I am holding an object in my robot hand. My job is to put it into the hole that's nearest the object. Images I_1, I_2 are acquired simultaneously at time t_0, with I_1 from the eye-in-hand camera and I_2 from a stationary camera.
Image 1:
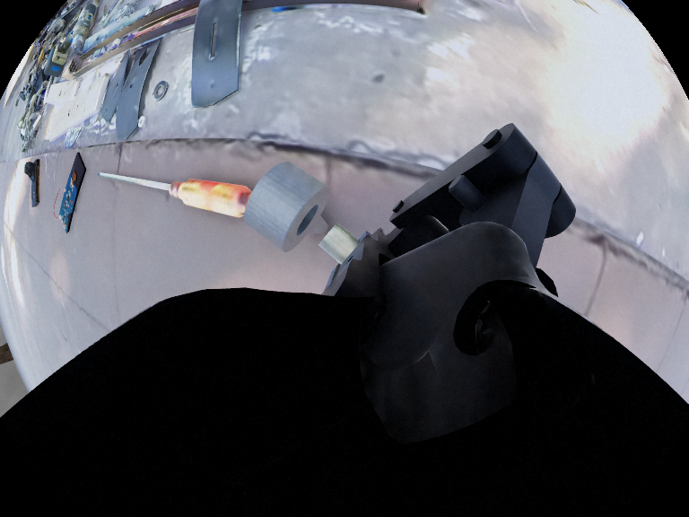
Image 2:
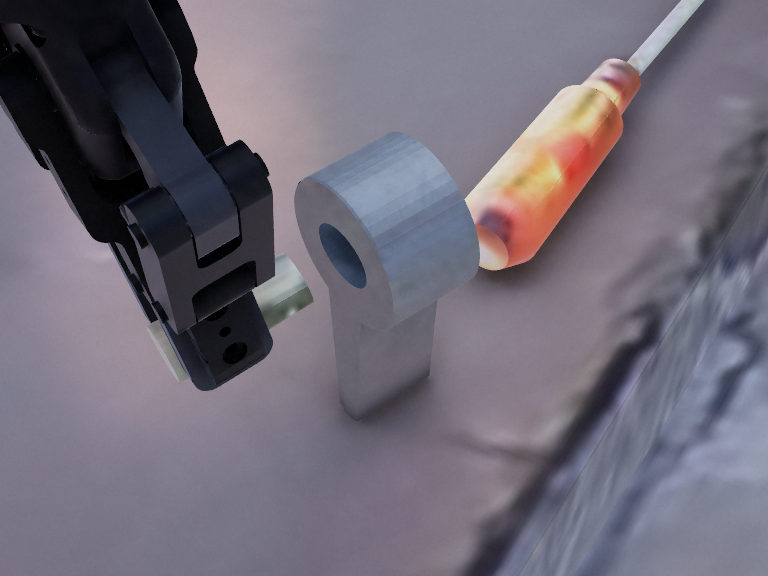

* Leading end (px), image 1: (327, 233)
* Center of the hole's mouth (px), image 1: (307, 220)
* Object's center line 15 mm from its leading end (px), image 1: (348, 251)
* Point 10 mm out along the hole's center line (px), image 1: (321, 230)
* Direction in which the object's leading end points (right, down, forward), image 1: [-0.76, -0.64, -0.10]
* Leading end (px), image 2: (297, 278)
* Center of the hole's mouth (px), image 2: (342, 255)
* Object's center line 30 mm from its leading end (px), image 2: (194, 336)
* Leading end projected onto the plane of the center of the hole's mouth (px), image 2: (343, 252)
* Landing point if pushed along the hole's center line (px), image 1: (307, 219)

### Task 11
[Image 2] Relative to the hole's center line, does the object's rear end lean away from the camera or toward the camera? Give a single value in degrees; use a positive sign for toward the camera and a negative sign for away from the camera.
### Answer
-10

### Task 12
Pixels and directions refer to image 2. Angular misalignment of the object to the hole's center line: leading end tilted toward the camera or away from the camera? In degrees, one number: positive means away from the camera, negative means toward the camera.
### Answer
-10

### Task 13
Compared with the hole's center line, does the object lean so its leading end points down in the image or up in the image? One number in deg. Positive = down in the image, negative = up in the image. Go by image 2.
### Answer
0
